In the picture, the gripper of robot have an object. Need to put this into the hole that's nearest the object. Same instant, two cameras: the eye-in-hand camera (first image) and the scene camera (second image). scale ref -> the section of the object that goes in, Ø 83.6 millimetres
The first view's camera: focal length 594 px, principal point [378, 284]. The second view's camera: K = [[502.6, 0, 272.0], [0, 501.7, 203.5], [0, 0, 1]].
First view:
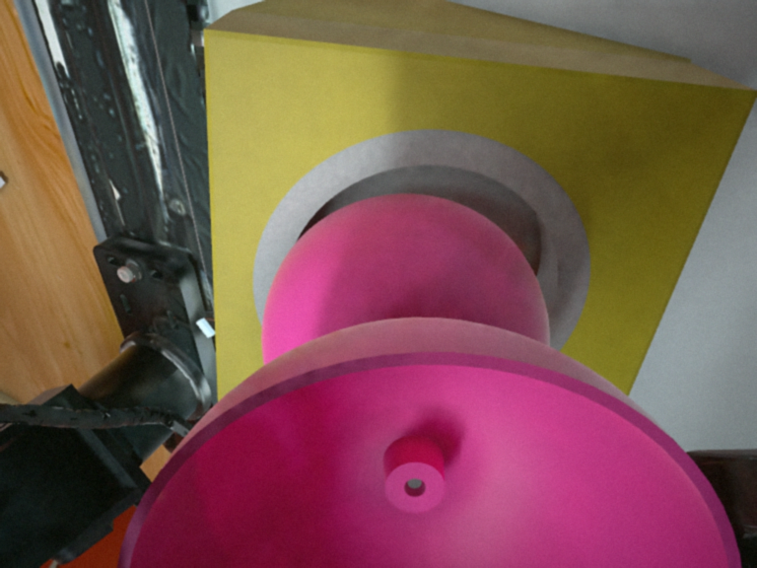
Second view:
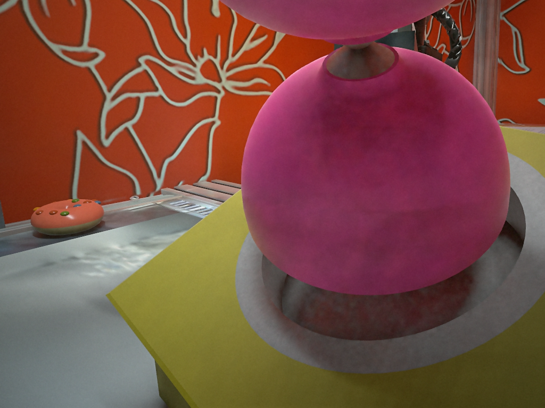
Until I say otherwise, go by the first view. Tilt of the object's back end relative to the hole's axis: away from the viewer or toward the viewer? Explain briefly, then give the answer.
Leading end at [403, 331]
50 mm back along its center line: [411, 419]
If it were straight, that would be at [417, 459]
The difference has a component of 35.7 px toward the viewer
At about 3.19 px/mm, that's 35.7 / 3.19 = 11.2 mm
Its back end leans asin(11.2 / 50) = 13° that way, so its leading end points away from the viewer
=> Toward

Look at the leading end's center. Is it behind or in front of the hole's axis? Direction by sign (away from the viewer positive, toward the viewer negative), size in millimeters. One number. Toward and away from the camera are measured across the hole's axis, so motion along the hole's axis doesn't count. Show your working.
The first view: leading end at [403, 331], hole at [421, 295]
The second view: leading end at [369, 189], hole at [381, 231]
Let g be the gap along the axis, d the offset away from the first view's camera, and s the offset to the right in the first view
s ≈ -7.0 mm
In the first view it looks 10.0 mm out along the axis: 0.54 g + 0.84 d + 0.03 s = 10.0
In the second view it looks 0.7 mm across the axis (right is positive): -0.77 d - 0.64 s = 0.7
Solving: g = 11.3 mm, d = 4.9 mm
=> 4.9

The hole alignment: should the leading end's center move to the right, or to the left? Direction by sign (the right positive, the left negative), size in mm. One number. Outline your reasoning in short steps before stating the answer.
Leading end at [403, 331], hole at [421, 295]
Gap along the axis ≈ 11.4 mm
Pushed straight in, it lands at [401, 310]
Its miss has a component of 22.1 px to the left
Scale that way ≈ 3.17 px/mm
Offset = 22.1 / 3.17 = 7.0 mm
=> 7.0
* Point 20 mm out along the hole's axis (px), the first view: [428, 332]
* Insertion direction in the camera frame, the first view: [-0.03, -0.52, 0.86]
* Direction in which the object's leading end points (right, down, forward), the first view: [0.01, -0.31, 0.95]
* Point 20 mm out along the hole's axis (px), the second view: [365, 184]
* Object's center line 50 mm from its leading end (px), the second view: [359, 51]
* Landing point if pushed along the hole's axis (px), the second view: [378, 215]

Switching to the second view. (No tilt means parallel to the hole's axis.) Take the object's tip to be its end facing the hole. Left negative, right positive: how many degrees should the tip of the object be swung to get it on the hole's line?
10°
